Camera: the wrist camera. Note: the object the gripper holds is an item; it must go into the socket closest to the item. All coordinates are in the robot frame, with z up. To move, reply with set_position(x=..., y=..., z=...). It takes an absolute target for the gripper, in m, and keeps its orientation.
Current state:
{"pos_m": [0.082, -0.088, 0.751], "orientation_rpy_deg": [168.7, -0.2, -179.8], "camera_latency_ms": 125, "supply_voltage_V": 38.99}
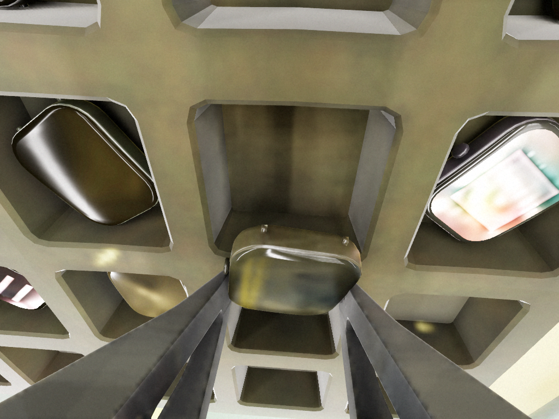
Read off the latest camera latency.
125 ms
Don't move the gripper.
set_position(x=0.082, y=-0.088, z=0.751)
